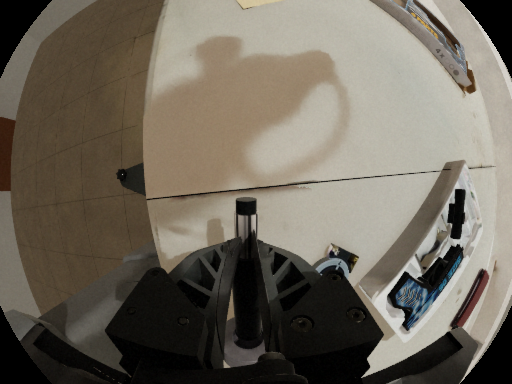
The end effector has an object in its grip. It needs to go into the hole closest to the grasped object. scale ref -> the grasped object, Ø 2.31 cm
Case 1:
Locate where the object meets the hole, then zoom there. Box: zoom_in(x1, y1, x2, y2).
zoom_in(170, 230, 310, 370)
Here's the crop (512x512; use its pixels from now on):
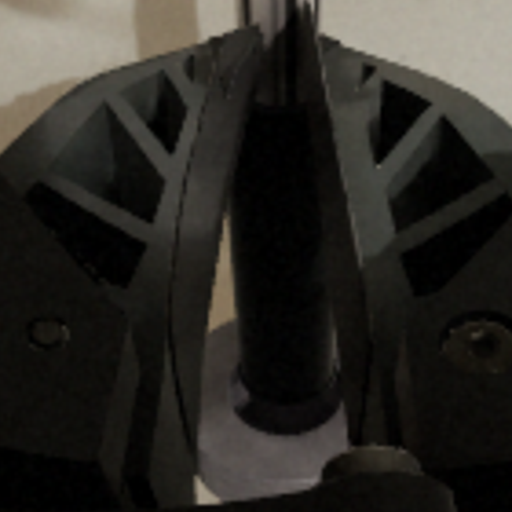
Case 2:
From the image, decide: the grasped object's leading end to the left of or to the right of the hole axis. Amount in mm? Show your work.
Leading end at (287, 369), hole at (285, 388)
Gap along the axis ≈ 8.0 mm
Pushed straight in, it lands at (288, 386)
Its miss has a component of 3.0 px right
Scale that way ≈ 4.14 px/mm
Offset = 3.0 / 4.14 = 0.7 mm
=> Right, 0.7 mm
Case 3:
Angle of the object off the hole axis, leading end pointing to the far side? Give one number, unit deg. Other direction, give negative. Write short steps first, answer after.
Leading end at (287, 369)
50 mm back along its center line: (283, 217)
If it were straight, that would be at (280, 233)
The difference has a component of 16.5 px to the far side
At about 3.52 px/mm, that's 16.5 / 3.52 = 4.7 mm
Its rear end leans asin(4.7 / 50) = 5° that way, so its leading end points to the near side
=> -5
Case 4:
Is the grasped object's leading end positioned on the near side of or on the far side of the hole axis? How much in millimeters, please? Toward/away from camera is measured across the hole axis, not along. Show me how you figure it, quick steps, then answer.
Leading end at (287, 369), hole at (285, 388)
Gap along the axis ≈ 8.0 mm
Pushed straight in, it lands at (288, 386)
Its miss has a component of 2.4 px to the far side
Scale that way ≈ 3.22 px/mm
Offset = 2.4 / 3.22 = 0.7 mm
=> Far side, 0.7 mm
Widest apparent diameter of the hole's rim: 116 px
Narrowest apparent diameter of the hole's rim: 90 px
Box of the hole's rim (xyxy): [227, 345, 343, 435]
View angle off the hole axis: 31°
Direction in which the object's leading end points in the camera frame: [0.00, 0.98, 0.18]
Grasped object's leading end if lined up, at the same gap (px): (284, 372)
